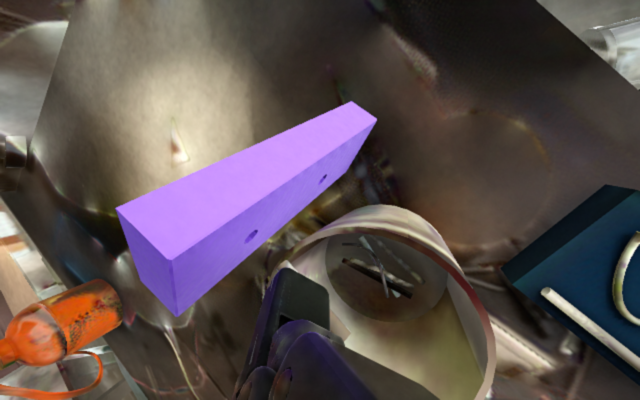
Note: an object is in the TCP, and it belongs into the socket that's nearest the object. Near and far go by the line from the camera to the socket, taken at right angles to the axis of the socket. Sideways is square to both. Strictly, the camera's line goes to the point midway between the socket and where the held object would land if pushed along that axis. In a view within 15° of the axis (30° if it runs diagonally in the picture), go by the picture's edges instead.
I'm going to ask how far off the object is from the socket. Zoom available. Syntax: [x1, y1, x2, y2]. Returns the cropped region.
[220, 210, 320, 310]
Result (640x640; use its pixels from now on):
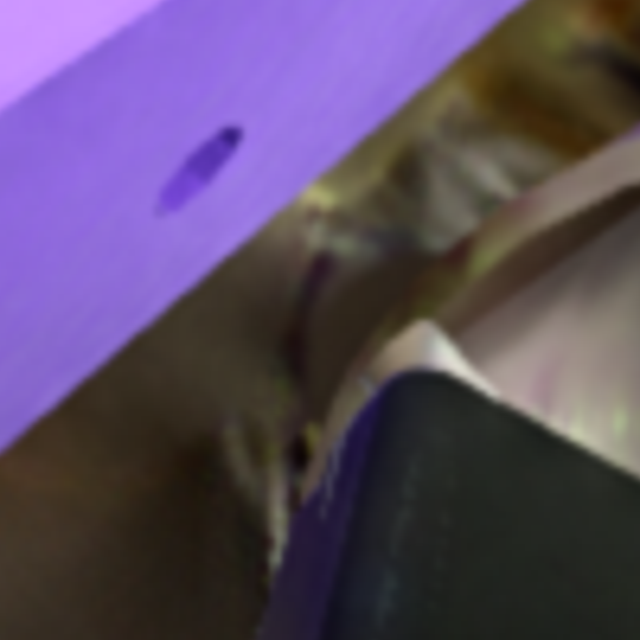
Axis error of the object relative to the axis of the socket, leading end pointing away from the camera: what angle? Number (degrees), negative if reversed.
5
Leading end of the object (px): x=395, y=350
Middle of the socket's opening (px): x=199, y=170
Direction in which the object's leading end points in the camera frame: [-0.69, -0.67, 0.29]
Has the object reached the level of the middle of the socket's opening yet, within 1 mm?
No
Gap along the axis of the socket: 16.9 mm
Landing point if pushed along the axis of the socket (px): x=201, y=179
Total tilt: 9 deg
